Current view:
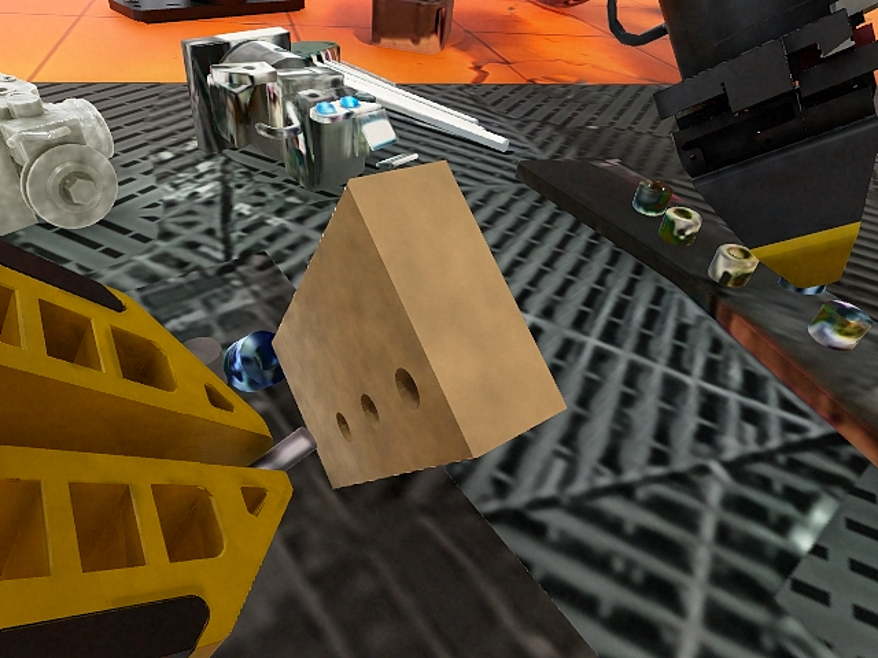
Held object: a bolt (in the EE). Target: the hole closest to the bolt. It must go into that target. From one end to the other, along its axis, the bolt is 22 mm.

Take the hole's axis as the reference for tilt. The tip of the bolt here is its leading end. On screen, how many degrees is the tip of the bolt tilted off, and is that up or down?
12°, up

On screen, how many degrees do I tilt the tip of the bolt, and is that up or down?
12°, down

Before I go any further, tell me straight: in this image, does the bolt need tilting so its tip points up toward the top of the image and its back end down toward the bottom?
No

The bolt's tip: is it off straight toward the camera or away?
Toward, by 32°.

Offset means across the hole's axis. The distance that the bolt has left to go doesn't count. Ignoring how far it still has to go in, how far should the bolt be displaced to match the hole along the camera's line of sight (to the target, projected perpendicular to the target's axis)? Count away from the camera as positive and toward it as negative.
+3 mm
